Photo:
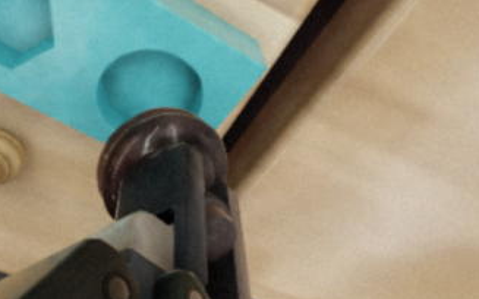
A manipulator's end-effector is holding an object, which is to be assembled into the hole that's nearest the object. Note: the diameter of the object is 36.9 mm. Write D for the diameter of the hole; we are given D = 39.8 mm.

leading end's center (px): (156, 164)
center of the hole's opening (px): (149, 97)
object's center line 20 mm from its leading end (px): (182, 198)
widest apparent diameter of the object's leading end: 126 px
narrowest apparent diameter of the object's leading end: 105 px
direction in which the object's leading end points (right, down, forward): [-0.33, -0.34, 0.88]
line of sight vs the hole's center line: 31 deg
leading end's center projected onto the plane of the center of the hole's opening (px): (161, 90)
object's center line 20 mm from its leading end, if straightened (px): (153, 214)

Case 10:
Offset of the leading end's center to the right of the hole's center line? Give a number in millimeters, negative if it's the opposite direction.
4

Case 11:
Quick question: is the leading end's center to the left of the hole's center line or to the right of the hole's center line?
right

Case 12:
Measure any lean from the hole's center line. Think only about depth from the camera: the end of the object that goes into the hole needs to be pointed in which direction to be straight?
Toward the camera

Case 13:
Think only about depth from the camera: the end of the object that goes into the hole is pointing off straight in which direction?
Away from the camera

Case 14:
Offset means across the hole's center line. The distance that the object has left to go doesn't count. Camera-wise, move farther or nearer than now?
Farther

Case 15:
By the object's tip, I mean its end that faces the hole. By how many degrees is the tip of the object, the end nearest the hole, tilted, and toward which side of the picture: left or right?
20° to the left

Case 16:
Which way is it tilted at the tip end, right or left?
left
